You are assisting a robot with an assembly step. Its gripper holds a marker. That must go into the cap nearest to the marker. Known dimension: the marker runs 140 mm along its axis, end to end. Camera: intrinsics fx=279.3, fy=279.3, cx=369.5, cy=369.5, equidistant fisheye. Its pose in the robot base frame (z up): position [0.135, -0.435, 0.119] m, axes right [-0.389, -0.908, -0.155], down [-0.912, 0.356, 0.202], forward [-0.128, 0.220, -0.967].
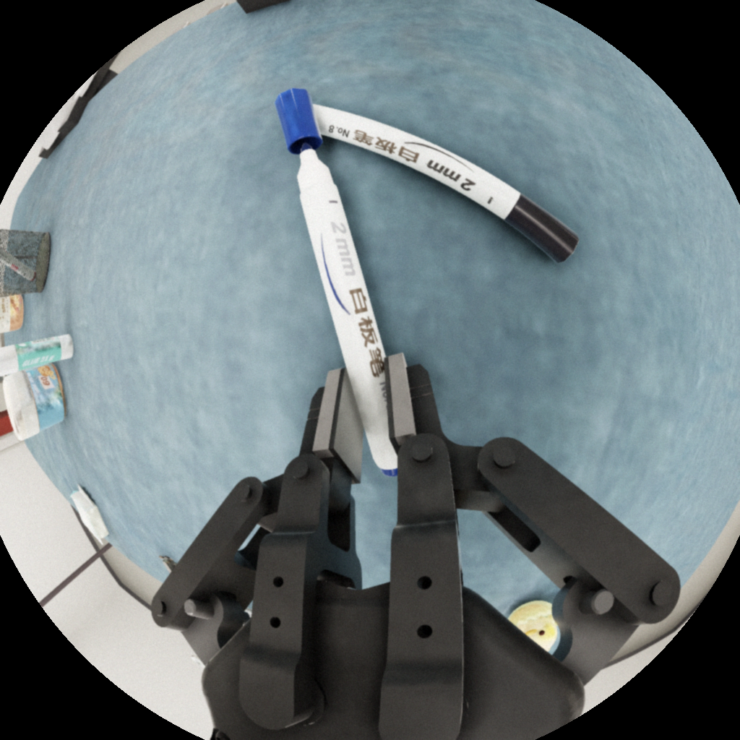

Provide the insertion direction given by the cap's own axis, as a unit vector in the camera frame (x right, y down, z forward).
[-0.26, -0.93, -0.27]
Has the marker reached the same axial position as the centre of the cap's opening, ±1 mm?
yes
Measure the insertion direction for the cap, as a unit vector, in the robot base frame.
[0.98, -0.15, 0.11]
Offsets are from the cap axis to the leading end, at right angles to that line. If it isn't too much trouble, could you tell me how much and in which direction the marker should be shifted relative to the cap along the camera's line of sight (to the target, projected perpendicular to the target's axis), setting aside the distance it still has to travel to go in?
1.7 mm away from the camera
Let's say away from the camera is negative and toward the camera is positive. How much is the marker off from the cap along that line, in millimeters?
+1.7 mm
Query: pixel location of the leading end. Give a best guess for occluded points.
(304, 143)
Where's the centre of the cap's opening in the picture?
(305, 145)
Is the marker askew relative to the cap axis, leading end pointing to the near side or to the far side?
far side
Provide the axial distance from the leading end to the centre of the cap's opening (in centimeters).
0.01
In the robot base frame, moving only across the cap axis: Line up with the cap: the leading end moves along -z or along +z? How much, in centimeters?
0.17 cm -z
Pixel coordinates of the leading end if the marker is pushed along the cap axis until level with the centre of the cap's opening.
(304, 143)
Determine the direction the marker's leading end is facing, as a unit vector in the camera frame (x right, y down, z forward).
[-0.27, -0.95, -0.16]
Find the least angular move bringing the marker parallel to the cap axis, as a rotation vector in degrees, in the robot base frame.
[-1, -6, -1]
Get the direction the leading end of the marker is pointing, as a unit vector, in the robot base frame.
[0.99, -0.13, 0.01]
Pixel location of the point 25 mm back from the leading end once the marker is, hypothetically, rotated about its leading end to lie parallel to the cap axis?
(318, 192)
